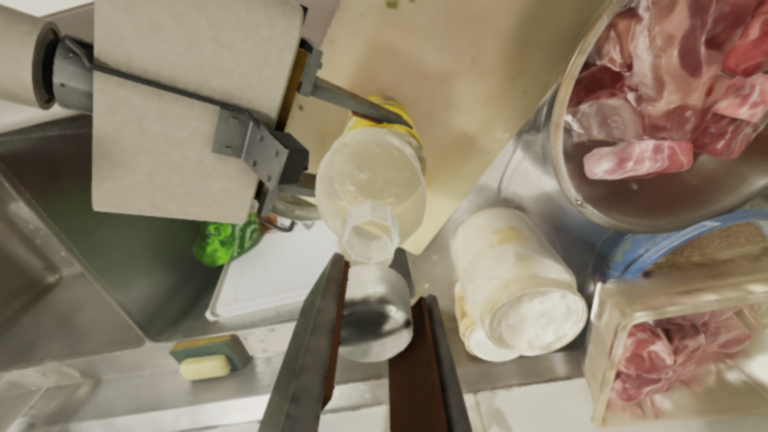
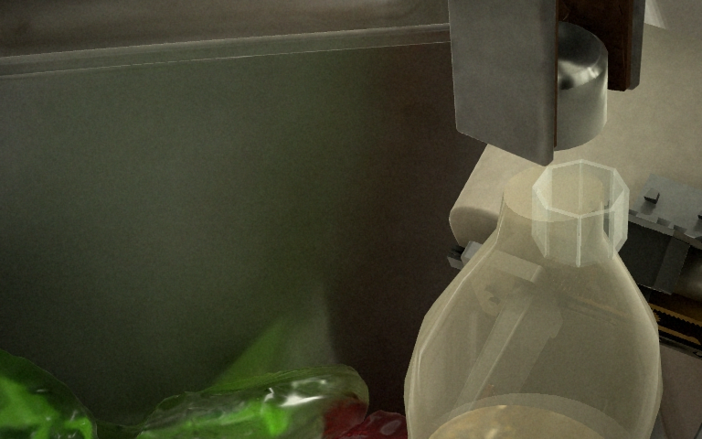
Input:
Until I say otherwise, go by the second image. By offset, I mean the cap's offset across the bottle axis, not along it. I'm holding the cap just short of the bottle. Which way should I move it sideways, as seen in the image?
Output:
Right.
